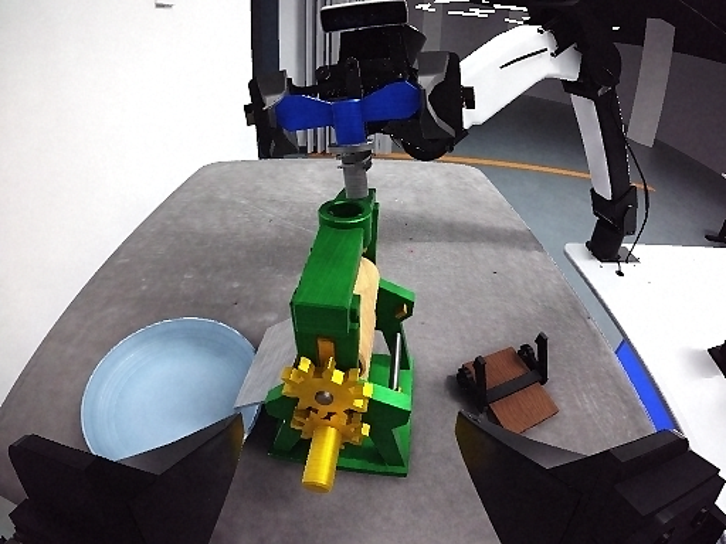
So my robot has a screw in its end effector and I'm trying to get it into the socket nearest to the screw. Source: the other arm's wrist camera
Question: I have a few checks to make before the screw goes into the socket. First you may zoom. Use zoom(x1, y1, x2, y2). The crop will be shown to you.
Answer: zoom(300, 100, 450, 250)
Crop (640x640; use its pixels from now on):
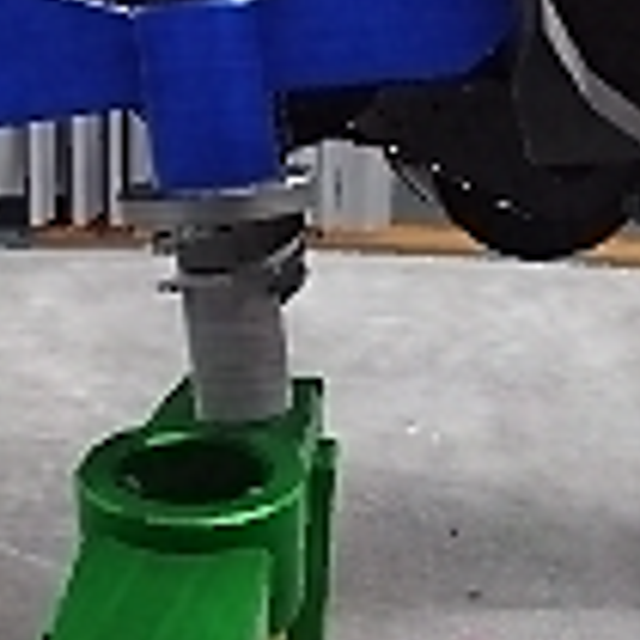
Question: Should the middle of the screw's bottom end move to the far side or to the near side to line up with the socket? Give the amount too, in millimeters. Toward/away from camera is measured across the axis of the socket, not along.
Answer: 3 mm to the far side
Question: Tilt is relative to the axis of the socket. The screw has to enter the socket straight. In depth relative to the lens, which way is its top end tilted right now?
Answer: Away from the lens
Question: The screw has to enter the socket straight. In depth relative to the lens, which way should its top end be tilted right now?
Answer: Toward the lens
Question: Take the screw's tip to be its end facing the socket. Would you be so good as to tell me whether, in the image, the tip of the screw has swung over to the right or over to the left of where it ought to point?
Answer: It has swung 8° over to the right.
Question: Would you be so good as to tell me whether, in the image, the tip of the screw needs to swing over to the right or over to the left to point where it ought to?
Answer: It needs to swing 8° over to the left.
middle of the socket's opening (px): [191, 467]
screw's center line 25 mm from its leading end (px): [222, 223]
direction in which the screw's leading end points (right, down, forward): [0.11, 0.87, 0.48]
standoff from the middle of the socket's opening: 8 mm
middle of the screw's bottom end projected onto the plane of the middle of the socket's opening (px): [244, 478]
